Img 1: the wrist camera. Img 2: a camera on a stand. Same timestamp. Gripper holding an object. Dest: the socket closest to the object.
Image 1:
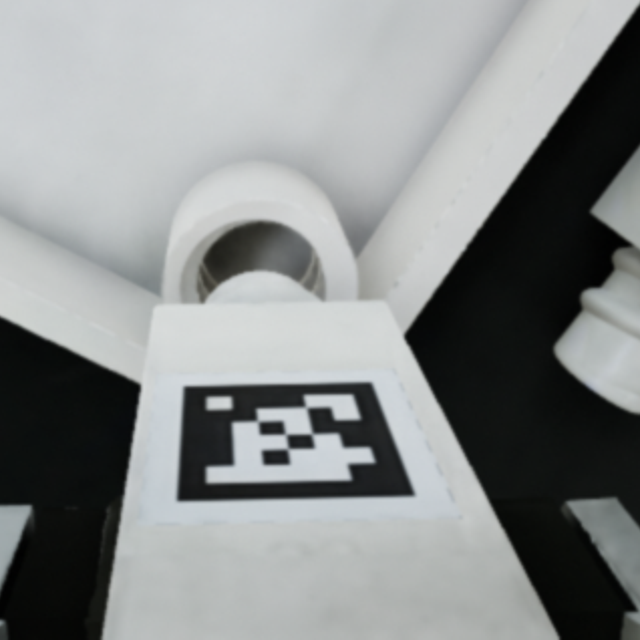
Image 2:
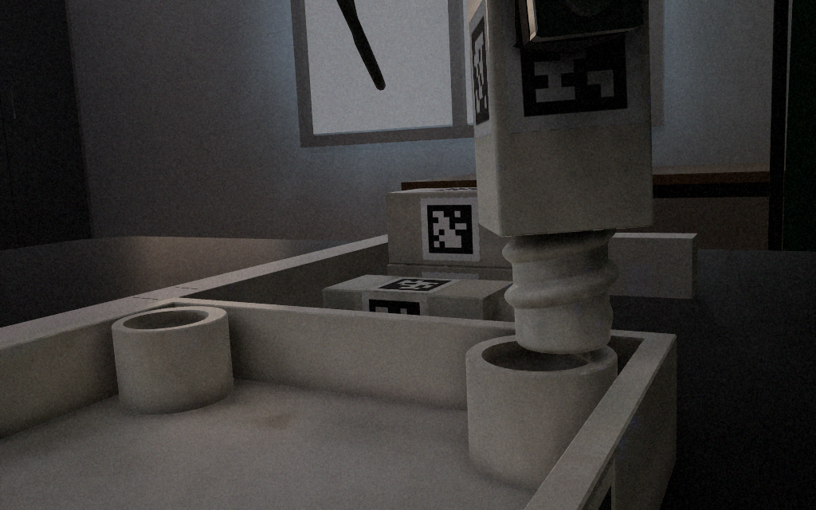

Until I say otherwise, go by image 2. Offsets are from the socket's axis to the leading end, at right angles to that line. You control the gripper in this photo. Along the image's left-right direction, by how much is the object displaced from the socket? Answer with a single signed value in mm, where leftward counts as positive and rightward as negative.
-5.6 mm

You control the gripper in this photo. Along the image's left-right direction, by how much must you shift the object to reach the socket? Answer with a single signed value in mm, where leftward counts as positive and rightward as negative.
+5.6 mm

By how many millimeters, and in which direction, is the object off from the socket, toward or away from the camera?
1.8 mm away from the camera
